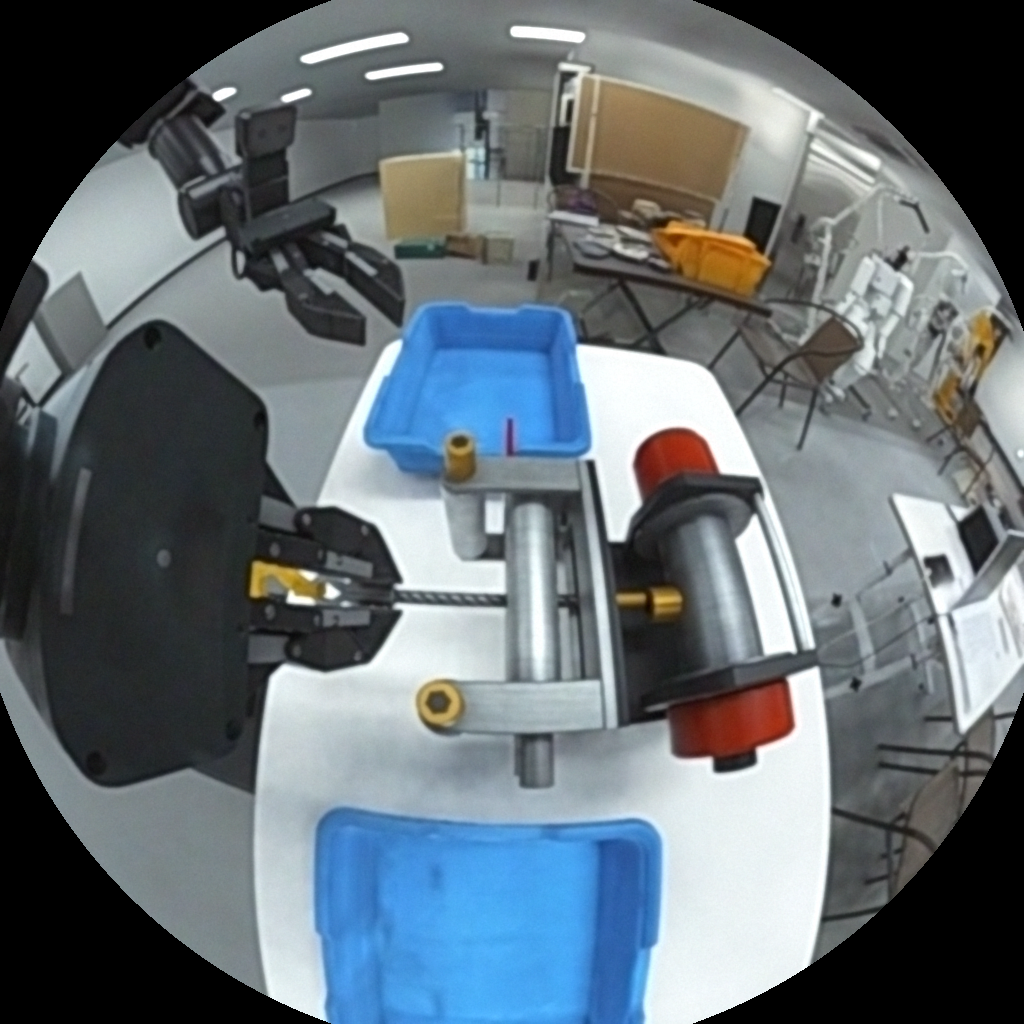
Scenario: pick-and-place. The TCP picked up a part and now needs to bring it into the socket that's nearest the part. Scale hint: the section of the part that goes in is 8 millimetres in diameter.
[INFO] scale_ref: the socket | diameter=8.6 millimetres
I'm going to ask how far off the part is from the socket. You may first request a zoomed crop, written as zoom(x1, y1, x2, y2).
zoom(600, 550, 700, 650)
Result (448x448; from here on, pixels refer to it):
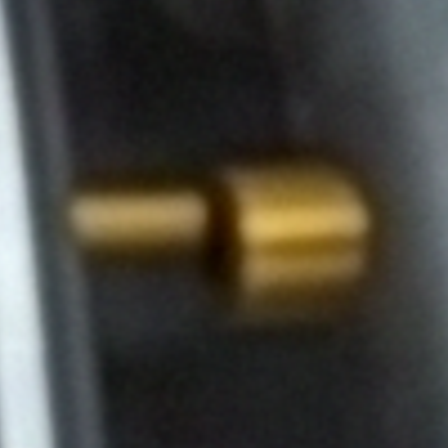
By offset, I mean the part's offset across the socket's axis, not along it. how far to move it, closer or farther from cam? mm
closer, 4.3 mm
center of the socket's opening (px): (215, 248)
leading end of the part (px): (196, 221)
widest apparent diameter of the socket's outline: 73 px
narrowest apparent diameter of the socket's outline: 28 px
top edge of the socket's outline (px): (215, 212)
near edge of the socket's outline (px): (230, 248)
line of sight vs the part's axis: 65 degrees
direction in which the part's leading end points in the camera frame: [1.00, 0.04, 0.09]
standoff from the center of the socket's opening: 1.0 mm
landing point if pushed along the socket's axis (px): (202, 221)
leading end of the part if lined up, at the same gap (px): (208, 249)
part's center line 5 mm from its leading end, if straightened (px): (160, 223)
